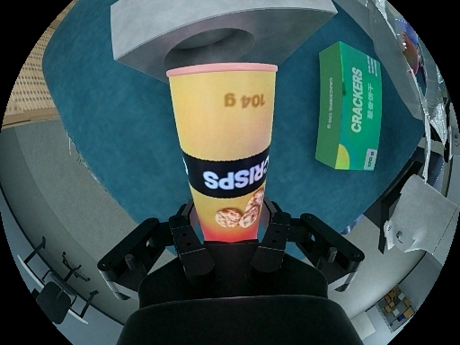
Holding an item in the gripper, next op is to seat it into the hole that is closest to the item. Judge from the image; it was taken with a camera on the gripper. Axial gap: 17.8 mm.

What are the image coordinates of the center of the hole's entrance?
(210, 53)
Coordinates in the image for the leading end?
(221, 64)
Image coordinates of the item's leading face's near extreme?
(217, 63)
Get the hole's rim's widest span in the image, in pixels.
95
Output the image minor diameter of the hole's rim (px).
37
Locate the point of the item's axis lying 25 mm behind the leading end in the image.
(223, 106)
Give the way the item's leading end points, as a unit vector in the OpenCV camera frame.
[-0.03, -0.80, -0.60]
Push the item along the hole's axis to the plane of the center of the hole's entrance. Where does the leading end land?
(213, 39)
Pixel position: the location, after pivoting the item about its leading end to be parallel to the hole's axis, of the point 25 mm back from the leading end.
(234, 105)
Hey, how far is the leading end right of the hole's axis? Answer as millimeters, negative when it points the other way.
5
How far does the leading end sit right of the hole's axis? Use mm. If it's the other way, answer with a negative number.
5
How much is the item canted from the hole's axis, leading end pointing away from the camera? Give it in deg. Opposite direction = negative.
-18
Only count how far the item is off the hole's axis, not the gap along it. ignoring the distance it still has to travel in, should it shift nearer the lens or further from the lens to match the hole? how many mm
further from the lens, 20 mm
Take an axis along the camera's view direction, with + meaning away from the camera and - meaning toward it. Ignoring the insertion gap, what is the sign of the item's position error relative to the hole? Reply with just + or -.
-
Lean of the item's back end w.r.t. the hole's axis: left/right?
left
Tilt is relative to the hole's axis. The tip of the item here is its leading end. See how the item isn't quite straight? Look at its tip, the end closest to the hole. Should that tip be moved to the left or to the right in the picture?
Left
